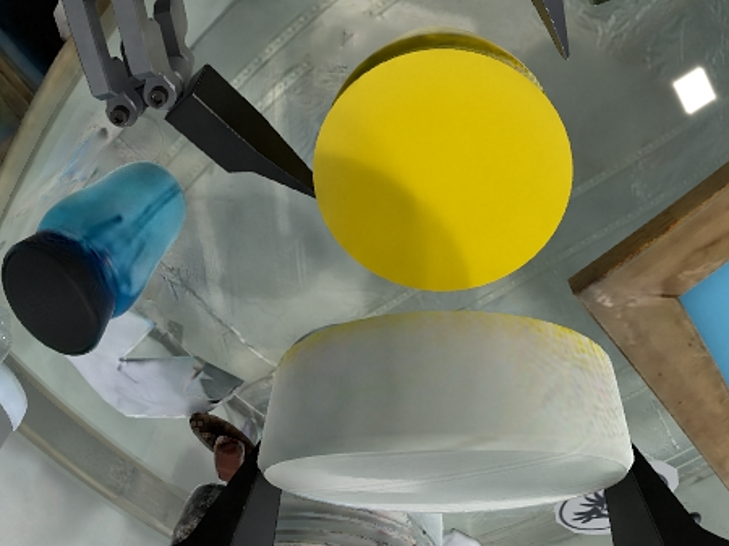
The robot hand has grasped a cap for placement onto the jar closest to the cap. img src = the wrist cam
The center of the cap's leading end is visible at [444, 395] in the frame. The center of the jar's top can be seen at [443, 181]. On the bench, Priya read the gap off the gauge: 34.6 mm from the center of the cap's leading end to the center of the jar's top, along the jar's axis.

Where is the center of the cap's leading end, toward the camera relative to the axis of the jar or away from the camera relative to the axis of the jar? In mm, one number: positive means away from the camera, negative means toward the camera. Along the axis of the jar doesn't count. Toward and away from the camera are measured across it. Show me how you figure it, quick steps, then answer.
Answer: Leading end at [444, 395], jar at [443, 181]
Gap along the axis ≈ 34.6 mm
Pushed straight on, it lands at [442, 284]
Its miss has a component of 103.6 px away from the camera
Scale that way ≈ 4.13 px/mm
Offset = 103.6 / 4.13 = 25.1 mm
Answer: 25.1

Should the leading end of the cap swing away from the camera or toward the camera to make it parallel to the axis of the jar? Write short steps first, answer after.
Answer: If it were straight, the cap would be seen about 46° from end-on
It's seen about 69° from end-on
Its rear end leans 69 - 46 = 23° away from the camera, so its leading end points toward the camera
Answer: Away

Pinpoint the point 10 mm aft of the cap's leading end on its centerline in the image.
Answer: [445, 452]

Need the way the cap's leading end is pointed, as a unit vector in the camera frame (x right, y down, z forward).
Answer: [0.00, -0.83, 0.56]

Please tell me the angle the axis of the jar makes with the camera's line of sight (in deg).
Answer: 21°

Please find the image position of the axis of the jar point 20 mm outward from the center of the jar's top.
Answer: [444, 224]

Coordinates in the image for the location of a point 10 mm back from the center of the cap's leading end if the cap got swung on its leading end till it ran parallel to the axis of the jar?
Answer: [445, 441]
